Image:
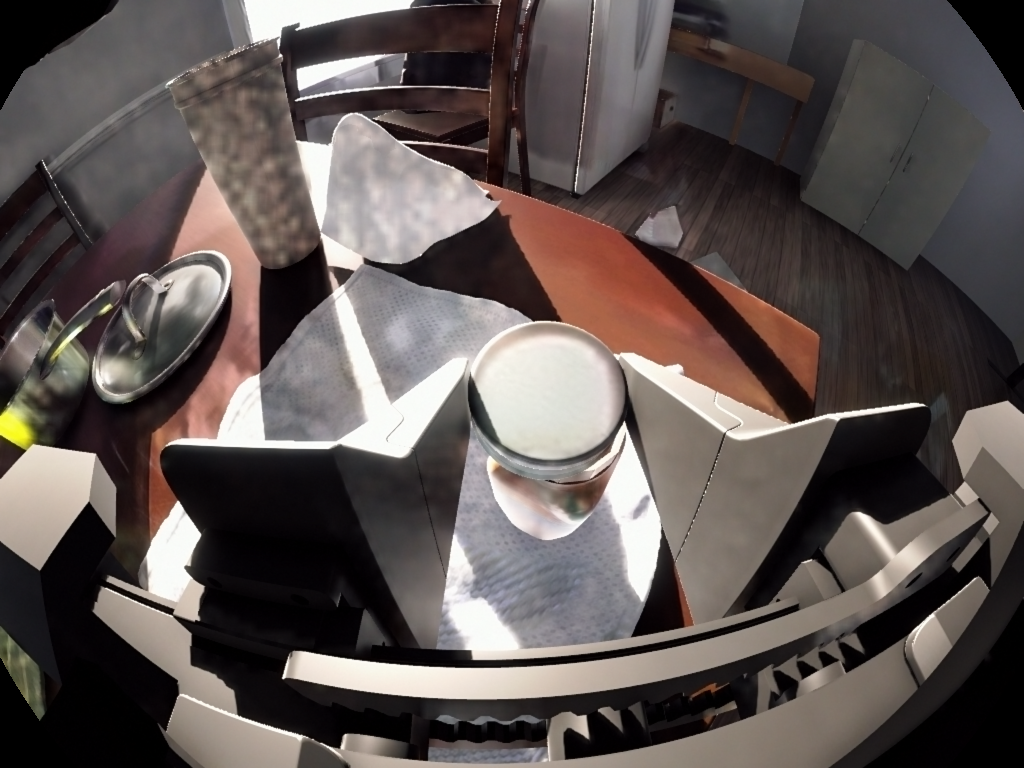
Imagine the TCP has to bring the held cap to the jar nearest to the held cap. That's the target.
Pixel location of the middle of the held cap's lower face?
(545, 407)
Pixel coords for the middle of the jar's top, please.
(569, 417)
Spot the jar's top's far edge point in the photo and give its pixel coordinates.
(579, 369)
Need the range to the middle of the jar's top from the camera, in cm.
12.1 cm
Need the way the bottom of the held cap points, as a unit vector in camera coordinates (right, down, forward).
[-0.01, 0.47, 0.88]
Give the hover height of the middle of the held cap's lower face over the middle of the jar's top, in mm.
8 mm
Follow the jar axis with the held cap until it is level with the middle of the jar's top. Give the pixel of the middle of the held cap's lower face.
(543, 420)
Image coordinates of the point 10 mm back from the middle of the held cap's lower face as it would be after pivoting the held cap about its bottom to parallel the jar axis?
(548, 388)
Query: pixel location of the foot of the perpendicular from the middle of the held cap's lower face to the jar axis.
(573, 403)
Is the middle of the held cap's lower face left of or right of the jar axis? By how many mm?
Left, 7 mm
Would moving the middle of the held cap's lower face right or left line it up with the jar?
Right
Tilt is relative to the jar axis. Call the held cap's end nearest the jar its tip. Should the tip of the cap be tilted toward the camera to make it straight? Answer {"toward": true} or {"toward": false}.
{"toward": true}
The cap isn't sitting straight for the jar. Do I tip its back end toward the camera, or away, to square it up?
Away
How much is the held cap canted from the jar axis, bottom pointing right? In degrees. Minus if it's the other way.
-1
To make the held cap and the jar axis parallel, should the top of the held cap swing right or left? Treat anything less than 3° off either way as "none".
none
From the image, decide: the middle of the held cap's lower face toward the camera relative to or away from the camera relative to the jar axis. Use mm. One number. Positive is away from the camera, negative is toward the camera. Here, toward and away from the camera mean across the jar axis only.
-3
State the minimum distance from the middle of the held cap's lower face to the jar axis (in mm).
8 mm
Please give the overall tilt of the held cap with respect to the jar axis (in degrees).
5°
